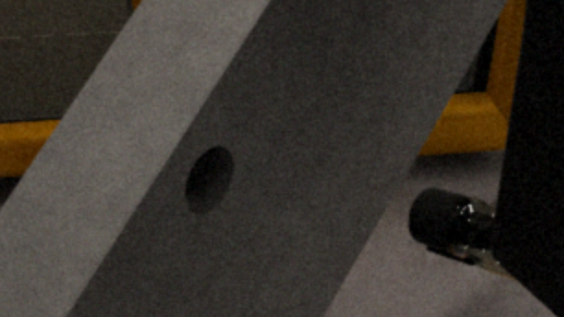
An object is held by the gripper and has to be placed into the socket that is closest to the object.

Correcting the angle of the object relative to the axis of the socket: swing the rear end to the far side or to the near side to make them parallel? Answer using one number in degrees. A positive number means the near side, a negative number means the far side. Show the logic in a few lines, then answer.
If it were straight, the object would be seen about 70° from end-on
It's seen about 62° from end-on
Its rear end leans 70 - 62 = 8° to the near side, so its leading end points to the far side
Final answer: -8
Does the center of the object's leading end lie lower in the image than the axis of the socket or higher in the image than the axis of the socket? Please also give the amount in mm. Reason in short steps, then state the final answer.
Leading end at (421, 213), socket at (210, 180)
Gap along the axis ≈ 31.9 mm
Pushed straight in, it lands at (243, 138)
Its miss has a component of 52.5 px toward the top of the picture
Scale that way ≈ 6.5 px/mm
Offset = 52.5 / 6.5 = 8.1 mm
Final answer: Higher, 8.1 mm
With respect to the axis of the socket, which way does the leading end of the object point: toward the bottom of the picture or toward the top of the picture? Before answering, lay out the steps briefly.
Leading end at (421, 213)
10 mm back along its center line: (486, 233)
If it were straight, that would be at (487, 241)
The difference has a component of 6.3 px toward the top of the picture
At about 7.68 px/mm, that's 6.3 / 7.68 = 0.8 mm
Its rear end leans asin(0.8 / 10) = 5° that way, so its leading end points toward the bottom of the picture
Final answer: Down
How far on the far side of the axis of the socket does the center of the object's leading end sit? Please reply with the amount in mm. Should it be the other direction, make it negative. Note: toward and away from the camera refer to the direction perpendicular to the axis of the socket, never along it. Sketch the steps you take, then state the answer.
Leading end at (421, 213), socket at (210, 180)
Gap along the axis ≈ 31.9 mm
Pushed straight in, it lands at (243, 138)
Its miss has a component of 13.7 px to the far side
Scale that way ≈ 3.69 px/mm
Offset = 13.7 / 3.69 = 3.7 mm
Final answer: 3.7
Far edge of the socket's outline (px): (228, 187)
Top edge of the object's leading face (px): (431, 186)
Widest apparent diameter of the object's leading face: 57 px
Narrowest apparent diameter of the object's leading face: 27 px
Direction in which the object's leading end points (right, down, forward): [-0.75, -0.29, 0.59]
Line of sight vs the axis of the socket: 55°
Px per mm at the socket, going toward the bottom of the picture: 6.6
